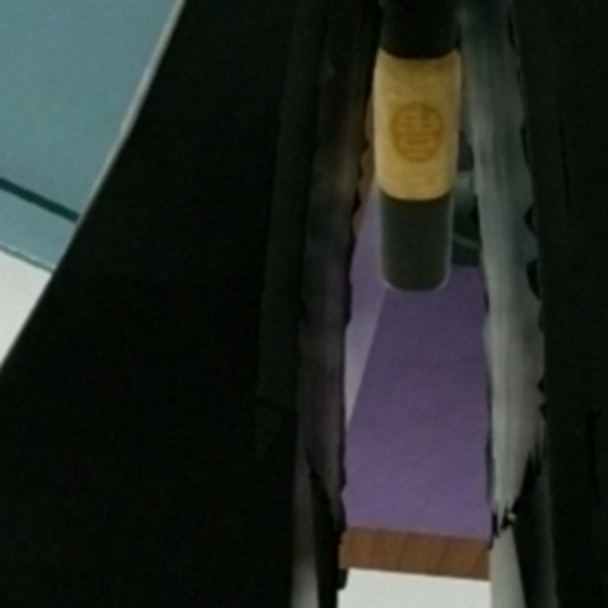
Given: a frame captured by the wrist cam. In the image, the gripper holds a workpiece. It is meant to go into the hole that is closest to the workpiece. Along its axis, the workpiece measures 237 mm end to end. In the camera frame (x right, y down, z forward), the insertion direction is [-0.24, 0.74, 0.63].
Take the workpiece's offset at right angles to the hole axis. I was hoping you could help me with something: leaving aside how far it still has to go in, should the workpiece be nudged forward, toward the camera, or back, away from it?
back
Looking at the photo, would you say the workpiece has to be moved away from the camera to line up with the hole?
Yes
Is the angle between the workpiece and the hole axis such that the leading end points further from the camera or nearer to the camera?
Further
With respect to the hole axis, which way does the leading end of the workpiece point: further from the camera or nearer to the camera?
Further
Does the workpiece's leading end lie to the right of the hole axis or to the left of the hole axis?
Left
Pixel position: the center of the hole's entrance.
(489, 211)
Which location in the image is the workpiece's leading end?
(415, 266)
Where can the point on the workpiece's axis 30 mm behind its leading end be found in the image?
(417, 78)
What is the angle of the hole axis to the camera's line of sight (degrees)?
52°
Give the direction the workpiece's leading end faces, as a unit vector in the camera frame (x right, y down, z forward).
[-0.05, 0.52, 0.85]
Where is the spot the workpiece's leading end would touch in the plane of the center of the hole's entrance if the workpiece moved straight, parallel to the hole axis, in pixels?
(409, 286)
